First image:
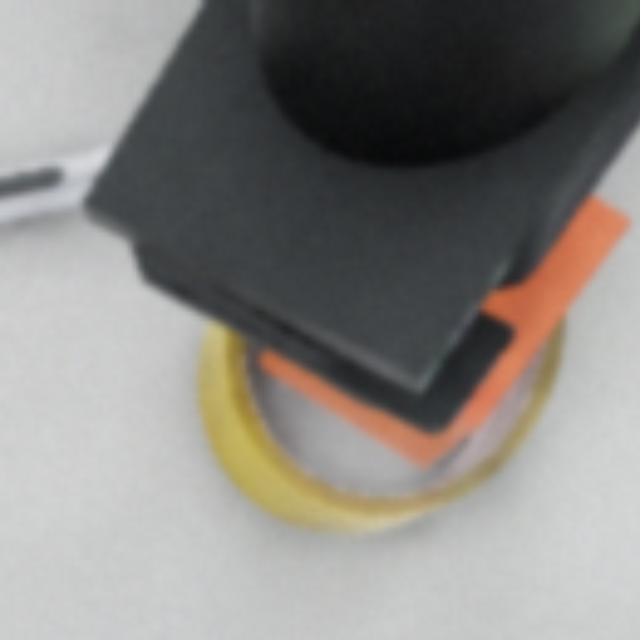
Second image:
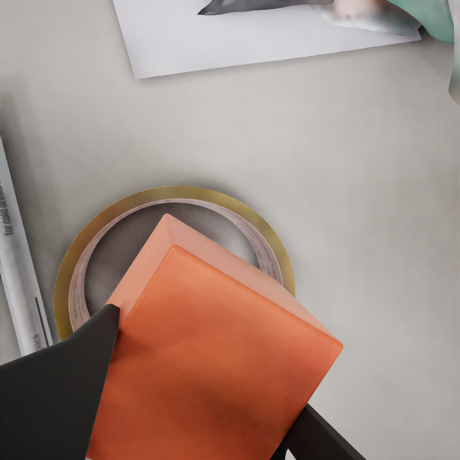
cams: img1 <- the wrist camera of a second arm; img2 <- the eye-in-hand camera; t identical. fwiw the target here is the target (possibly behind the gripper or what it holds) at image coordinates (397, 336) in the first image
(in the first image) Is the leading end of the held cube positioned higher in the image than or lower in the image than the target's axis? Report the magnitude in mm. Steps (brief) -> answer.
Leading end at (402, 331), target at (397, 336)
Gap along the axis ≈ 6.4 mm
Pushed straight in, it lands at (392, 340)
Its miss has a component of 3.9 px down in the image
Scale that way ≈ 4.24 px/mm
Offset = 3.9 / 4.24 = 0.9 mm
Final answer: lower, 0.9 mm
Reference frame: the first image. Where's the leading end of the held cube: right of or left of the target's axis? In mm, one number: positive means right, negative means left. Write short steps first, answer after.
Leading end at (402, 331), target at (397, 336)
Gap along the axis ≈ 6.4 mm
Pushed straight in, it lands at (392, 340)
Its miss has a component of 5.2 px left
Scale that way ≈ 4.01 px/mm
Offset = 5.2 / 4.01 = 1.3 mm
Final answer: -1.3
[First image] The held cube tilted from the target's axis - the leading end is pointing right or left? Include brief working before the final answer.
Leading end at (402, 331)
10 mm back along its center line: (411, 318)
If it were straight, that would be at (418, 317)
The difference has a component of 5.9 px left
At about 4.22 px/mm, that's 5.9 / 4.22 = 1.4 mm
Its back end leans asin(1.4 / 10) = 8° that way, so its leading end points right
Final answer: right
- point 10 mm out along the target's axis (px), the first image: (413, 322)
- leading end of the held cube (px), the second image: (185, 307)
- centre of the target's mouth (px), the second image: (181, 299)
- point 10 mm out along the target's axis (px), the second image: (182, 306)
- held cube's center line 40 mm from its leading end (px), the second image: (197, 369)
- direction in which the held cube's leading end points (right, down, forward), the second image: [-0.20, -0.18, 0.96]
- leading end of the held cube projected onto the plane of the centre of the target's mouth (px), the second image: (184, 302)
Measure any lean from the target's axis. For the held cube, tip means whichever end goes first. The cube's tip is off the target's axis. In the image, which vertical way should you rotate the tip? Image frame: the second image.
Down
